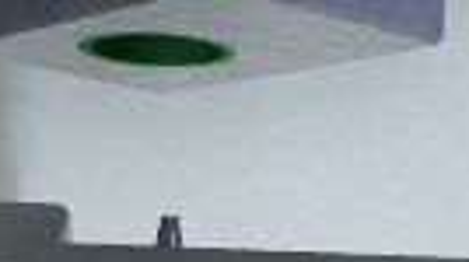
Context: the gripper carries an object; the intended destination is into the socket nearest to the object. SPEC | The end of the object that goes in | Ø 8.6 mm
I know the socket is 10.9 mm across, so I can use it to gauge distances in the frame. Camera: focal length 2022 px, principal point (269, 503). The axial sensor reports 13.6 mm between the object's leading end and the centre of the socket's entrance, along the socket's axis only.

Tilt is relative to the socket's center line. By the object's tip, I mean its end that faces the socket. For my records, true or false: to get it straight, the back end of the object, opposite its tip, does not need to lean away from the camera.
True
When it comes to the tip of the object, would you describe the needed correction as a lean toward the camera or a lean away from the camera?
Away
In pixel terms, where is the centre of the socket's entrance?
(156, 50)
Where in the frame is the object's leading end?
(170, 216)
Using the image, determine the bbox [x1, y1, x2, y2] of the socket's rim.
[89, 35, 223, 65]
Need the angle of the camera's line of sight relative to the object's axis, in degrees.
86
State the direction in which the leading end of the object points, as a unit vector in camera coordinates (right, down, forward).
[0.03, -1.00, -0.07]
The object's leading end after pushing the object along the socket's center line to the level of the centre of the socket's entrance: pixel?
(177, 46)
